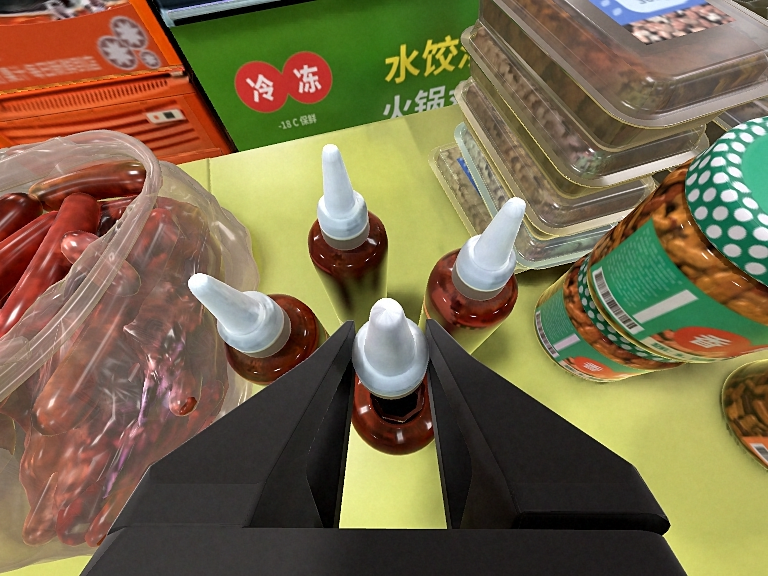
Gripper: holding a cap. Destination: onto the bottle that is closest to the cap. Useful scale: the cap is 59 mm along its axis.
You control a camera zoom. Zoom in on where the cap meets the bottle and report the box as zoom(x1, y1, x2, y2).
zoom(330, 310, 500, 480)
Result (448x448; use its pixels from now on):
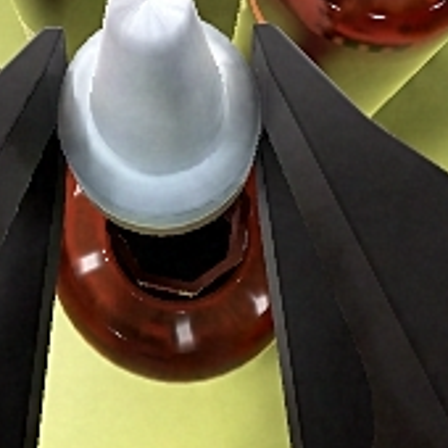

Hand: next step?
Shift the cap 2.5 mm to the right and 10.2 mm toward the bottom of the picture. Then slide it straight on.
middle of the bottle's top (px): (178, 213)
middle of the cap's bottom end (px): (161, 139)
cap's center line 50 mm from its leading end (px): (154, 33)
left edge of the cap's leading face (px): (69, 139)
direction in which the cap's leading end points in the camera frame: [0.03, 0.42, 0.91]

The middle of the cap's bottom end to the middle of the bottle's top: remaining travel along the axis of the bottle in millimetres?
Unclear when looking along the axis: probably 0 to 13 mm. A look from the side would settle it.
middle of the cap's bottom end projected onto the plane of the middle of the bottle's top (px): (161, 145)
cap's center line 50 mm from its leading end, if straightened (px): (153, 36)
